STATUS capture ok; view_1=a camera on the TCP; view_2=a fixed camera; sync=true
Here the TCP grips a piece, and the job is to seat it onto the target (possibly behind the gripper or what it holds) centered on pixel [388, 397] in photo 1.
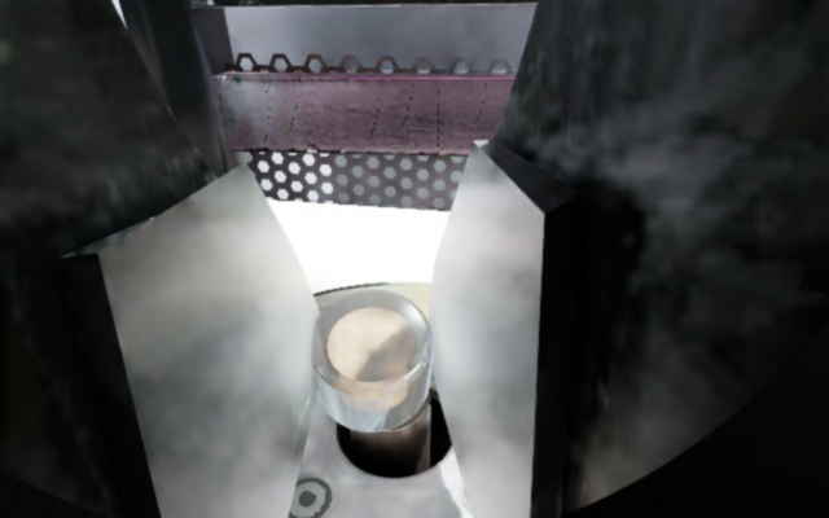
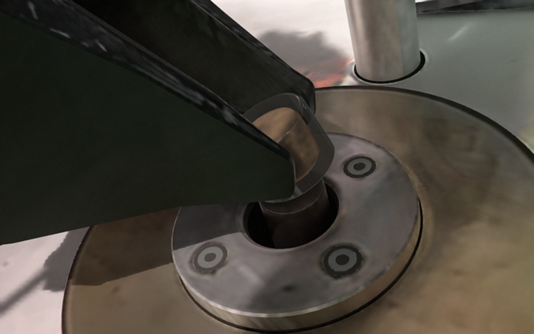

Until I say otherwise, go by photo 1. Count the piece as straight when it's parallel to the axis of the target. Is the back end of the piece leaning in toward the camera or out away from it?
toward
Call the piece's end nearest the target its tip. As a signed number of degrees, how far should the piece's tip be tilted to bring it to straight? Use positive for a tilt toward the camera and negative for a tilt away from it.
+17.6°
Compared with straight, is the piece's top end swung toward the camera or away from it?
The top end is swung toward the camera.
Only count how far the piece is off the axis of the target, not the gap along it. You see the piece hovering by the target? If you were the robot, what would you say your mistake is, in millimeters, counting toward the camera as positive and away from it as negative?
-2 mm
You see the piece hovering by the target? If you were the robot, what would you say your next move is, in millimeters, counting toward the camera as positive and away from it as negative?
+2 mm
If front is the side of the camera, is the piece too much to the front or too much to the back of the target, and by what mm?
Too much to the back, 2 mm.
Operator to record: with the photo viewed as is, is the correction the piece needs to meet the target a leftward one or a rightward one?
Rightward
